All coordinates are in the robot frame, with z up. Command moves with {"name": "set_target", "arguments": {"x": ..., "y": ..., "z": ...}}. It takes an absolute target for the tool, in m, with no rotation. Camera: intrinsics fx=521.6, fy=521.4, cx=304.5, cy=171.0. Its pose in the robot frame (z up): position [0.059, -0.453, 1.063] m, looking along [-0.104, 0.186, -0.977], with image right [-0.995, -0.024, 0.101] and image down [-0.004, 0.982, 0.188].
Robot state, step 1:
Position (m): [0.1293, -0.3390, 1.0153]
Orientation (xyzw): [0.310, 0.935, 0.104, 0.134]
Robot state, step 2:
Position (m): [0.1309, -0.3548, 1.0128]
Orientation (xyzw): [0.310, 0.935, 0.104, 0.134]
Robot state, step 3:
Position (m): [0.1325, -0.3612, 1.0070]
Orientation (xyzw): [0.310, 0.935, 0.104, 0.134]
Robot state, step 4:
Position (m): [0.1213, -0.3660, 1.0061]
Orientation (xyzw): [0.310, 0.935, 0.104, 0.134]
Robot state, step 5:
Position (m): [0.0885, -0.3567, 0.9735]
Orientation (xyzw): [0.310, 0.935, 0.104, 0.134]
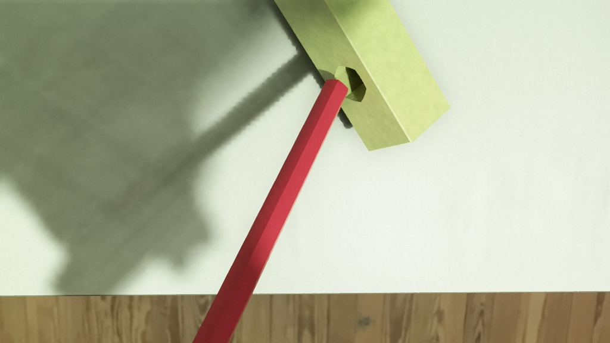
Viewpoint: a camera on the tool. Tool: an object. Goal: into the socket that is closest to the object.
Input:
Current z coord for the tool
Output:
0.9735 m
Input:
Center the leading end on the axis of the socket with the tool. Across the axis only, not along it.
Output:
{"name": "set_target", "arguments": {"x": 0.0867, "y": -0.3566, "z": 0.9763}}
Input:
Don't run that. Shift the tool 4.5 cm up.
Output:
{"name": "set_target", "arguments": {"x": 0.0885, "y": -0.3567, "z": 1.0185}}
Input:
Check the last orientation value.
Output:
[0.310, 0.935, 0.104, 0.134]
